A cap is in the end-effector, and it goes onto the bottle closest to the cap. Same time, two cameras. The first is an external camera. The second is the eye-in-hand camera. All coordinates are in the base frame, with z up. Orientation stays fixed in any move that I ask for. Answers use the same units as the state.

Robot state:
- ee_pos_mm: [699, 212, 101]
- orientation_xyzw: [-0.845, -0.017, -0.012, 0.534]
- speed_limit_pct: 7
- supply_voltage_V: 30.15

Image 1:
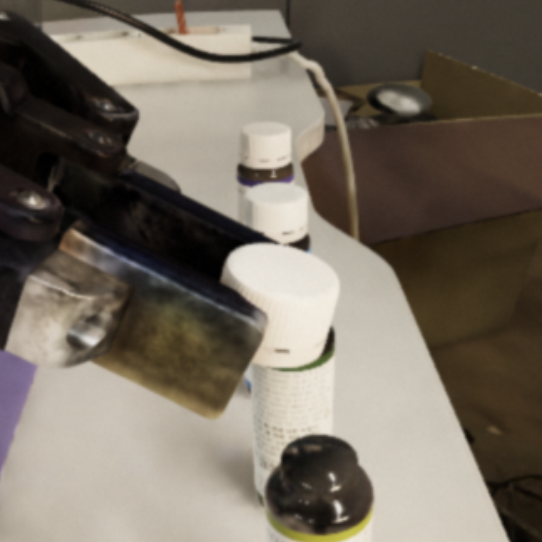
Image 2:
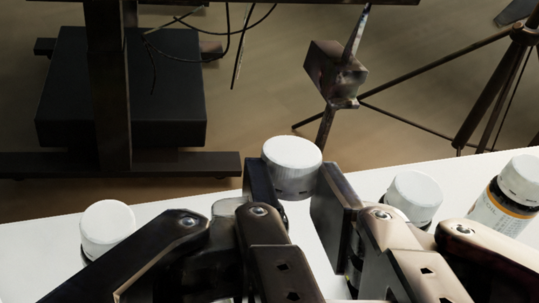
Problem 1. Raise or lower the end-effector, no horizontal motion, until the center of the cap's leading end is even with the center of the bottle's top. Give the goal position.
[699, 212, 70]
